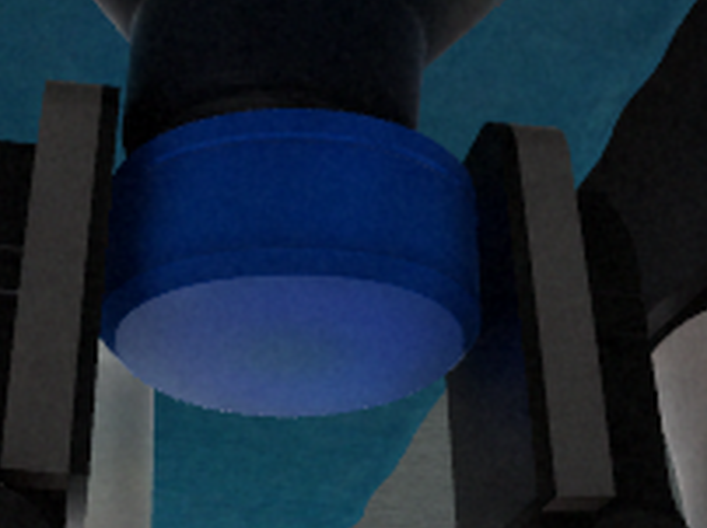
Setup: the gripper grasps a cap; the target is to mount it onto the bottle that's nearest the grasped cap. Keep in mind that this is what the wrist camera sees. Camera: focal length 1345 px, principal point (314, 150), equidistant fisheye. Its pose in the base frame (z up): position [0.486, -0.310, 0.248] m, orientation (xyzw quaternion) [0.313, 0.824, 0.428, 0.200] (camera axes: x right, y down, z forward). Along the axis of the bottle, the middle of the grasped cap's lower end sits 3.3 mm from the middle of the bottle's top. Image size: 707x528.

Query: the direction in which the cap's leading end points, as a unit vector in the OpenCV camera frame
[-0.02, -0.83, 0.56]
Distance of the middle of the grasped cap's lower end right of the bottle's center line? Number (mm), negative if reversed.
3
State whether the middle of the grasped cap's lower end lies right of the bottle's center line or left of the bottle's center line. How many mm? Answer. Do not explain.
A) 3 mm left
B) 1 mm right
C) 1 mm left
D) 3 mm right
D
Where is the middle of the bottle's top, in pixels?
(265, 166)
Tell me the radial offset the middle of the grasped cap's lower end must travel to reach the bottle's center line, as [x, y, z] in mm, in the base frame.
[0.6, -3.1, 0.0]
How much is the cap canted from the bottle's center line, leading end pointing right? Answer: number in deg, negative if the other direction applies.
-5.0
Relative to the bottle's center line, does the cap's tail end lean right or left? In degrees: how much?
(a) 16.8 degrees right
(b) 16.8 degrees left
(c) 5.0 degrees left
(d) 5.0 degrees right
d
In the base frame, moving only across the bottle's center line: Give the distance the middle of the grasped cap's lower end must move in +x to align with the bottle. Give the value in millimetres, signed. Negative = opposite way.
1
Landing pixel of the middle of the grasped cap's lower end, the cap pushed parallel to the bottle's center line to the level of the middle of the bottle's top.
(293, 178)
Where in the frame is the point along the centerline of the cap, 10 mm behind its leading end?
(292, 303)
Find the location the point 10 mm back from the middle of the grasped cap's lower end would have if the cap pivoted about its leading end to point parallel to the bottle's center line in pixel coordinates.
(282, 303)
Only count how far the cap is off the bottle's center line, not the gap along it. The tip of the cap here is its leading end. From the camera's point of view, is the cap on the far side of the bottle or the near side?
The far side
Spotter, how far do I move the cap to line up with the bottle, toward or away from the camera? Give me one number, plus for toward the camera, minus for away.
+2 mm
